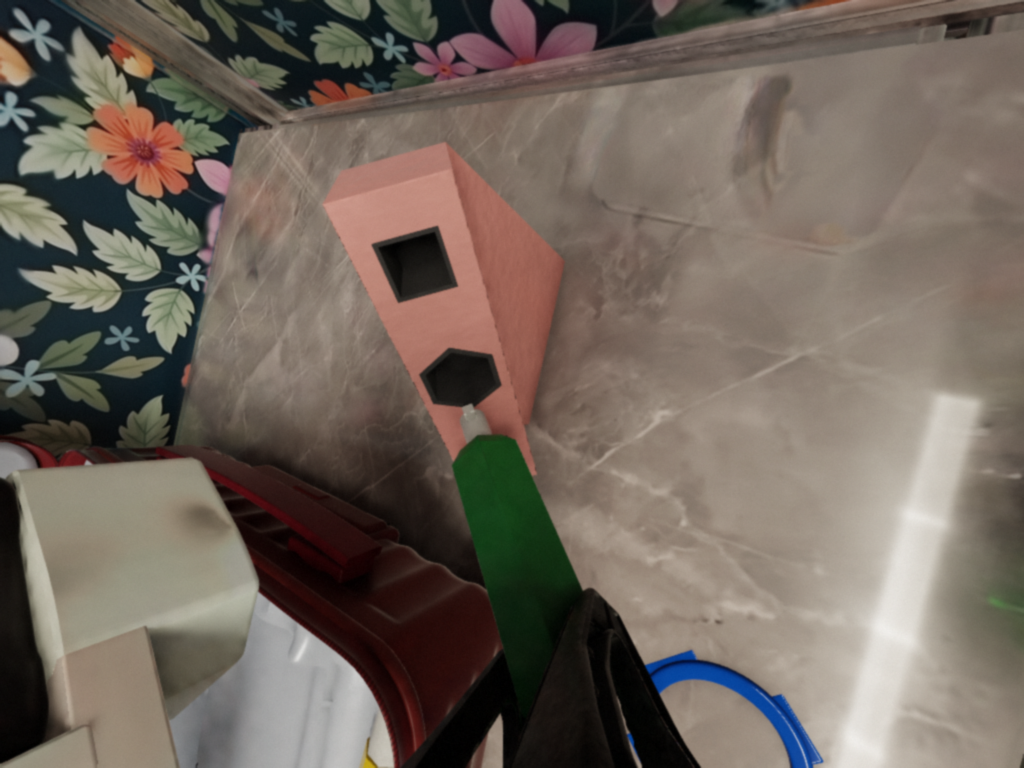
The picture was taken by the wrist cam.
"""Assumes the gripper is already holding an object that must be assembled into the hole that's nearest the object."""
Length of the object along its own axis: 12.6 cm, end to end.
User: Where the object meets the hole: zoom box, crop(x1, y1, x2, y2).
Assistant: crop(260, 260, 700, 700)
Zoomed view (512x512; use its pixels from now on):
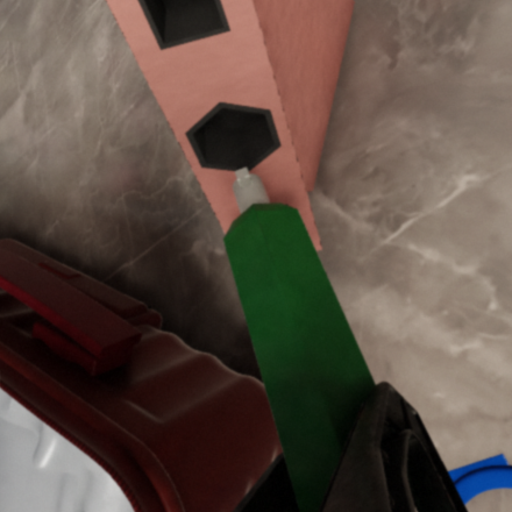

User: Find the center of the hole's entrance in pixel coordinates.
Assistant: (234, 139)

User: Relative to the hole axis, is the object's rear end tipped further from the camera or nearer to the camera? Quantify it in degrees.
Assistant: further, 3°

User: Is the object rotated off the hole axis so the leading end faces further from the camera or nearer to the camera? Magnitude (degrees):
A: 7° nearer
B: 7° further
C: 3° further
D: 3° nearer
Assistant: D

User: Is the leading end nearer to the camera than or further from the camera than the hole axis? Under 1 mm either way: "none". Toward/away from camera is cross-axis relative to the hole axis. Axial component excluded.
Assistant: further

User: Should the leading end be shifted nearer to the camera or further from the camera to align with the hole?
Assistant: nearer

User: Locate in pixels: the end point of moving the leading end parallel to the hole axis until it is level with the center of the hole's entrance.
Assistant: (245, 173)

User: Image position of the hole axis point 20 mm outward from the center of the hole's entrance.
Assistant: (239, 176)

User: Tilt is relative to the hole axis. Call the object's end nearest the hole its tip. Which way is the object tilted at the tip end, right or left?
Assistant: Left

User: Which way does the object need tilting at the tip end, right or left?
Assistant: Right

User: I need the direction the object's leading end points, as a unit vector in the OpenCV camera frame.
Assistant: [-0.33, -0.66, 0.68]

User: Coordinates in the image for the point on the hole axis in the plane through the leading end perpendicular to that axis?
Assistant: (236, 150)

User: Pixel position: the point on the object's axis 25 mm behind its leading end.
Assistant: (264, 233)

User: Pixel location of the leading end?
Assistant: (246, 183)

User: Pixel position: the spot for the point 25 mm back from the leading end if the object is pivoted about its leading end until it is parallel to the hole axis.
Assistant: (253, 233)
